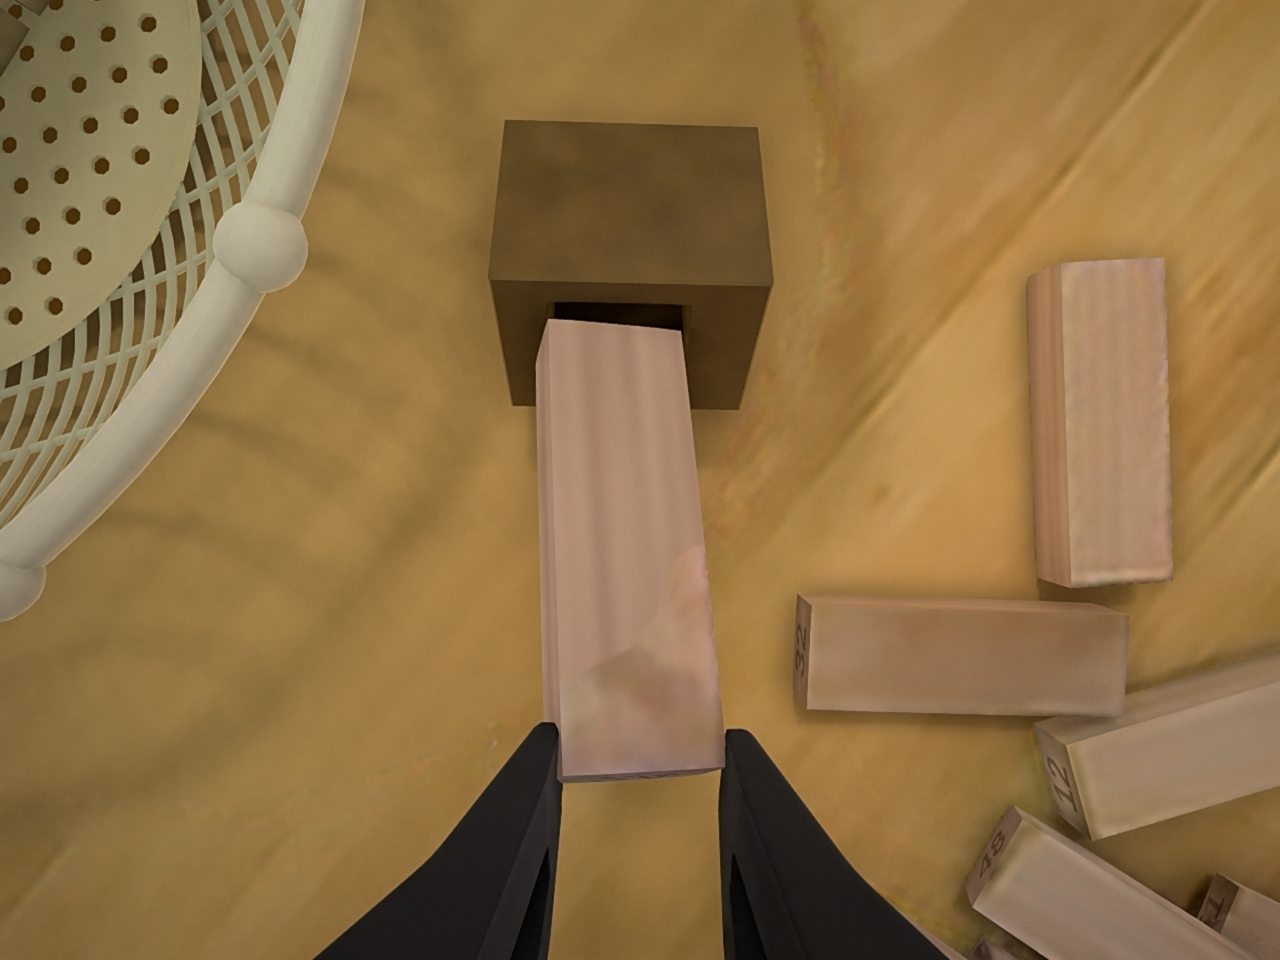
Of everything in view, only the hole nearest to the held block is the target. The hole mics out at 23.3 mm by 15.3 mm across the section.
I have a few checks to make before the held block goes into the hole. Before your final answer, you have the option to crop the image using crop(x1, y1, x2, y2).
crop(230, 170, 930, 870)
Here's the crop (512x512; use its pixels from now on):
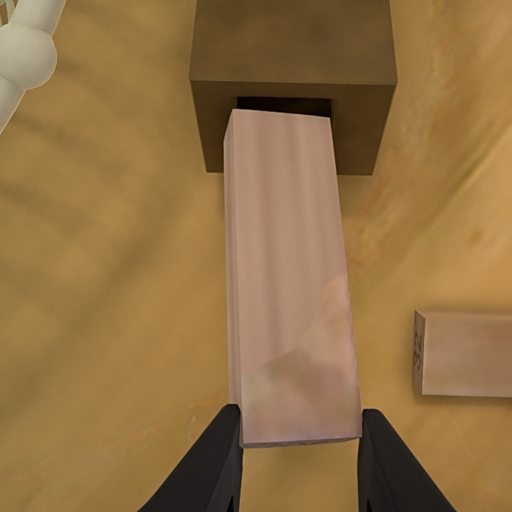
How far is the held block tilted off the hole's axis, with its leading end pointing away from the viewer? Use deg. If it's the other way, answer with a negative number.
-4
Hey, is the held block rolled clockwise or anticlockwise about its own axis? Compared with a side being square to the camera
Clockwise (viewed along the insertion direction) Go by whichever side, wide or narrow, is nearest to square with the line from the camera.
clockwise
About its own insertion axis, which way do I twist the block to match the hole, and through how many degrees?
Counterclockwise, through 13 degrees.
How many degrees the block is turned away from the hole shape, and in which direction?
13° clockwise
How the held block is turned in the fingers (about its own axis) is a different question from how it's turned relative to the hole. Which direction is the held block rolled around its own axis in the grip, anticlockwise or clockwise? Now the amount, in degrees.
14 deg clockwise
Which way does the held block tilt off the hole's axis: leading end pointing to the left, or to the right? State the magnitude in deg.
4 deg left
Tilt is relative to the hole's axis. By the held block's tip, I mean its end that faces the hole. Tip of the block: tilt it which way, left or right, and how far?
4° to the right
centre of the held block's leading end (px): (275, 129)
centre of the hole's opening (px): (284, 119)
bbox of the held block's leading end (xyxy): [223, 107, 330, 148]
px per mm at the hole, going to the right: 4.5
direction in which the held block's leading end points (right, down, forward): [-0.07, -0.92, 0.40]
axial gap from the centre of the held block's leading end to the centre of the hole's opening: 2.7 mm
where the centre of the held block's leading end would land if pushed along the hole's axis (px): (275, 119)
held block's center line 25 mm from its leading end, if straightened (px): (273, 228)
